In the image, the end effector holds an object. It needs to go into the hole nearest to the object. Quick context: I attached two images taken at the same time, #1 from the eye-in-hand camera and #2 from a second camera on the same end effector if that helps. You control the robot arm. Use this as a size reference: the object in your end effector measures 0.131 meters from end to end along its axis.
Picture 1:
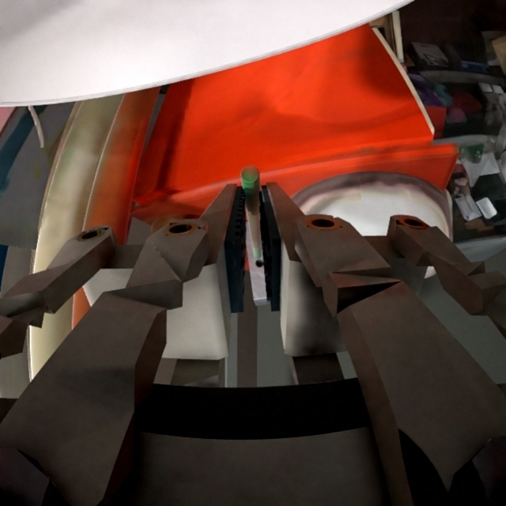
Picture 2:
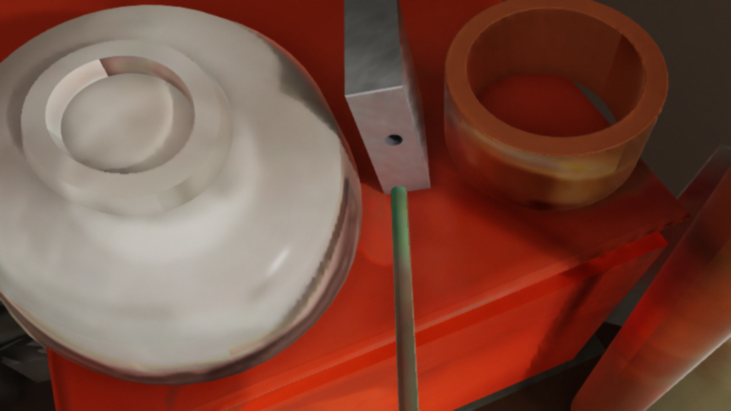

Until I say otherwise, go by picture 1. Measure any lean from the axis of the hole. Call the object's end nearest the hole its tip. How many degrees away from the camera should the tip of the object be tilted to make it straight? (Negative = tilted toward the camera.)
-4.4°

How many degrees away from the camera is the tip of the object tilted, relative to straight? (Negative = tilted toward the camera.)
4.4°

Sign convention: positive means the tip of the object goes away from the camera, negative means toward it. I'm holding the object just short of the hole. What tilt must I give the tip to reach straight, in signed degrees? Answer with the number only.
-4.4

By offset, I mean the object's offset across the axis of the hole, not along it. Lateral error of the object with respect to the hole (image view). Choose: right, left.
Left
